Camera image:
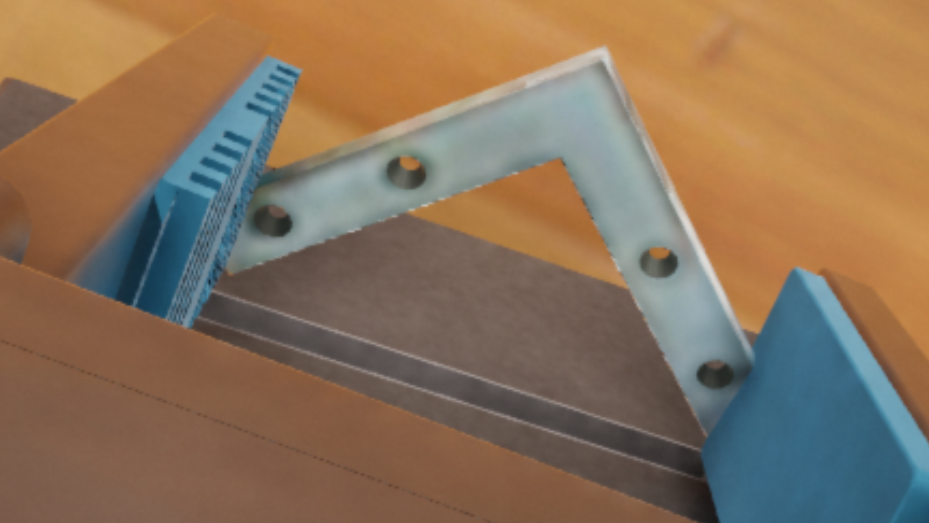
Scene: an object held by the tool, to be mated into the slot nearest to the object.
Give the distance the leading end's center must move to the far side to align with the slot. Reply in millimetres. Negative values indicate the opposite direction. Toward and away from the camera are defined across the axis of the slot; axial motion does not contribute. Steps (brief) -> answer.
Leading end at (474, 353), slot at (463, 387)
Gap along the axis ≈ 4.3 mm
Pushed straight in, it lands at (460, 387)
Its miss has a component of 0.6 px to the near side
Scale that way ≈ 5.94 px/mm
Offset = 0.6 / 5.94 = 0.1 mm
=> 0.1
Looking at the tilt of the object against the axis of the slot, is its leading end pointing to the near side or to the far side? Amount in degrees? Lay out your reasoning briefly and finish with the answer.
Leading end at (474, 353)
30 mm back along its center line: (583, 100)
If it were straight, that would be at (587, 89)
The difference has a component of 11.0 px to the near side
At about 4.67 px/mm, that's 11.0 / 4.67 = 2.4 mm
Its tail end leans asin(2.4 / 30) = 5° that way, so its leading end points to the far side
=> Far side, 5°
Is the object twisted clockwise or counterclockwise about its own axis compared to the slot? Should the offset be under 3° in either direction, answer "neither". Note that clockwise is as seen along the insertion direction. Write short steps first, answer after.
Across its leading end, its midline runs from (220, 266) to (716, 435)
Matched to the slot, that would run from (218, 270) to (716, 431)
So it's rolled about 1° clockwise
=> neither
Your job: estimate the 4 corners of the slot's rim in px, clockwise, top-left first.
(201, 288), (713, 455), (715, 483), (190, 313)
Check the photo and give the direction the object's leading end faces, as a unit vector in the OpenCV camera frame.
[-0.35, 0.74, 0.57]
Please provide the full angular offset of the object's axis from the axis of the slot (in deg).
5°
